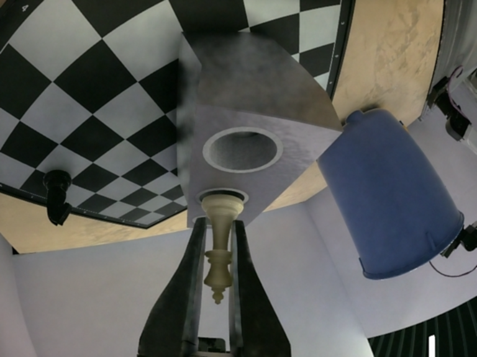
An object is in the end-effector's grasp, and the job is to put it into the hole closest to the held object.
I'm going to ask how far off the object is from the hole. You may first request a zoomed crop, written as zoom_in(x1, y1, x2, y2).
zoom_in(100, 160, 290, 350)
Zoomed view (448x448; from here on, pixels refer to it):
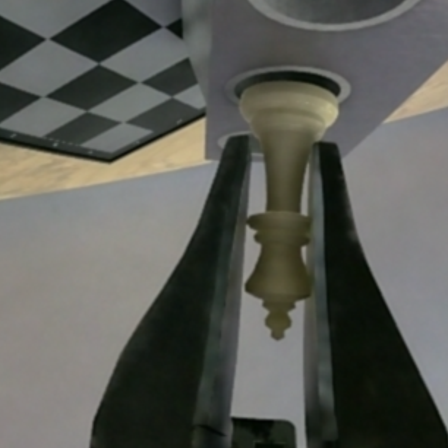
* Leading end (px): (289, 101)
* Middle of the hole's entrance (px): (287, 92)
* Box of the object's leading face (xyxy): [241, 80, 337, 118]
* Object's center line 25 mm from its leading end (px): (284, 193)
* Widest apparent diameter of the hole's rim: 107 px
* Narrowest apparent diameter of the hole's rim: 40 px
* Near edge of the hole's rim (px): (287, 70)
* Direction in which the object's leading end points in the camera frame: [0.02, -0.87, 0.49]
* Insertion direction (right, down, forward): [-0.04, -0.89, 0.46]
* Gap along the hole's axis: 2.6 mm
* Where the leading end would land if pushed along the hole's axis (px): (289, 91)
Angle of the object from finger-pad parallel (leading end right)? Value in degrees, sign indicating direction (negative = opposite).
0
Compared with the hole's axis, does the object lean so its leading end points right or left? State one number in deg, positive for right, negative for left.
+4
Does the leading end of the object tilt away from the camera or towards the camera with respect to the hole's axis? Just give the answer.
Away
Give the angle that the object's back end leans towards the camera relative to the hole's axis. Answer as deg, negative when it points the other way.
+2
